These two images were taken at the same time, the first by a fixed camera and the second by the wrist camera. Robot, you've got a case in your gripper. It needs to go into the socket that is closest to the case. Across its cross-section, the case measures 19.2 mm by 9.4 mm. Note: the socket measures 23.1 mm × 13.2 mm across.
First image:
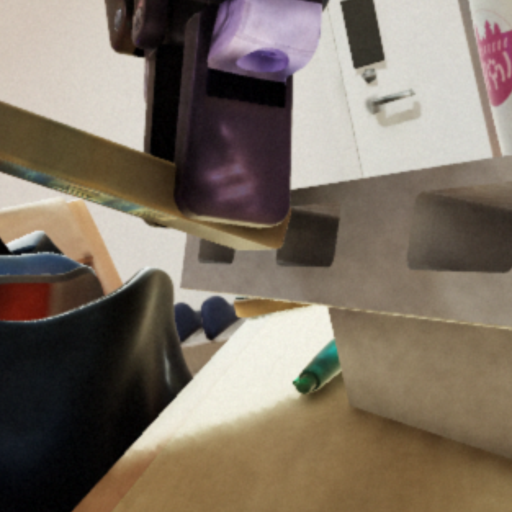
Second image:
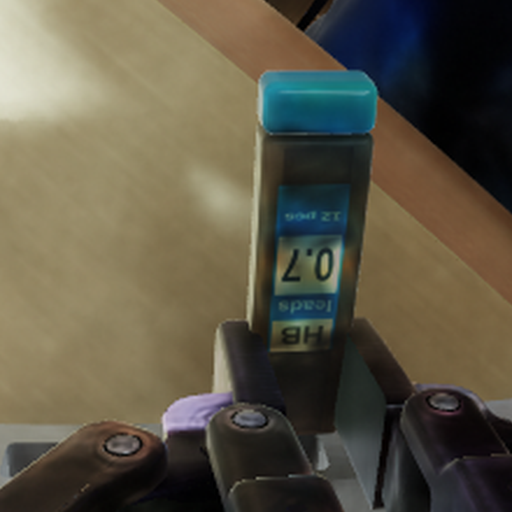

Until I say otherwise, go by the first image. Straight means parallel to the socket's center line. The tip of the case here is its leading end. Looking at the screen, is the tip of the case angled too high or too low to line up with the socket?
Too low
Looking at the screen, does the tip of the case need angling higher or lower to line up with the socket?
Higher
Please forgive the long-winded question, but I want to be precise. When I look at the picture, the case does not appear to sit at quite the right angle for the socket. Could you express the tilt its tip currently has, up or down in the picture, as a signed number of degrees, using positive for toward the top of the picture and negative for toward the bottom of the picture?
-8.5°
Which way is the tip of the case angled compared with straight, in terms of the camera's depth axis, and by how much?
Toward the camera, 2.1°
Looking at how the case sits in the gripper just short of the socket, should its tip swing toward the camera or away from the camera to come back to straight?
Its tip should swing 2.1° away from the camera.
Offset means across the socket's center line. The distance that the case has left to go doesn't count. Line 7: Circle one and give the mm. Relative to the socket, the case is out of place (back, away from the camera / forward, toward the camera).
Back, away from the camera, 3.3 mm
